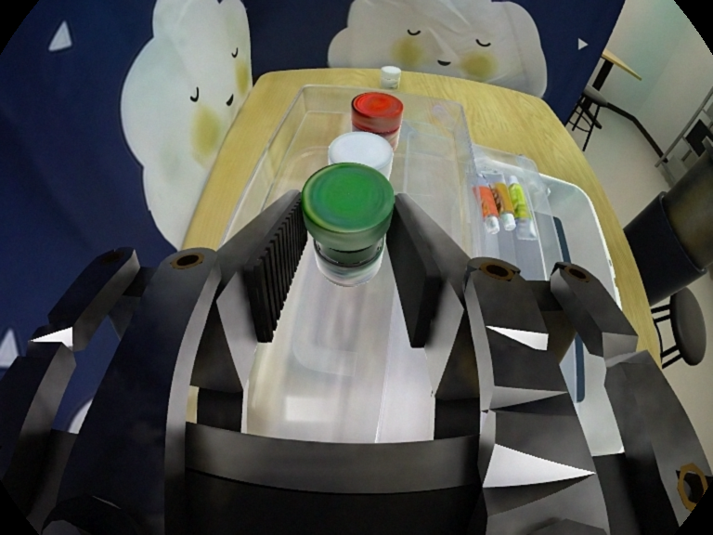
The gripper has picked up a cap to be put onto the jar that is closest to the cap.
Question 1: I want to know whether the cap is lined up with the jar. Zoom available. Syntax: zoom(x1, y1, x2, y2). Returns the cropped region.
zoom(270, 160, 390, 280)
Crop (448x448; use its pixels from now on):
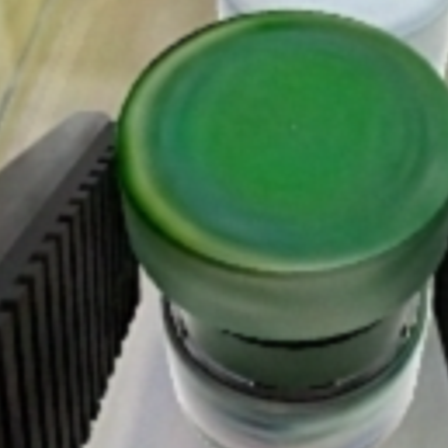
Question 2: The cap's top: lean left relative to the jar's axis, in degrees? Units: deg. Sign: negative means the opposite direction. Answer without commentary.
-1
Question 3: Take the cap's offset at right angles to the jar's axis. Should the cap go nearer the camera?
No
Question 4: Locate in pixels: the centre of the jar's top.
(294, 241)
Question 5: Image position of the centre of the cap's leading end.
(289, 200)
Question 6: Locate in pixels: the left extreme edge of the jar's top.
(169, 242)
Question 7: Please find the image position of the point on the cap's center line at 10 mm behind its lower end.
(290, 137)
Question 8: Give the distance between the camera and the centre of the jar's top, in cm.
12.1 cm
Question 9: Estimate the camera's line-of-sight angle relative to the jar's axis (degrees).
35
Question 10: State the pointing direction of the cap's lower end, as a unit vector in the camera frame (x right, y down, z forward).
[-0.03, 0.44, 0.90]
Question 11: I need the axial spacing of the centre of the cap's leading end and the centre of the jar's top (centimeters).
1.1
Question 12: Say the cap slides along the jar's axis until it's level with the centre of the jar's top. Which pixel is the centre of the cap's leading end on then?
(289, 261)
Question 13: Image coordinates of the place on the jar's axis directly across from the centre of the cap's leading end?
(294, 180)
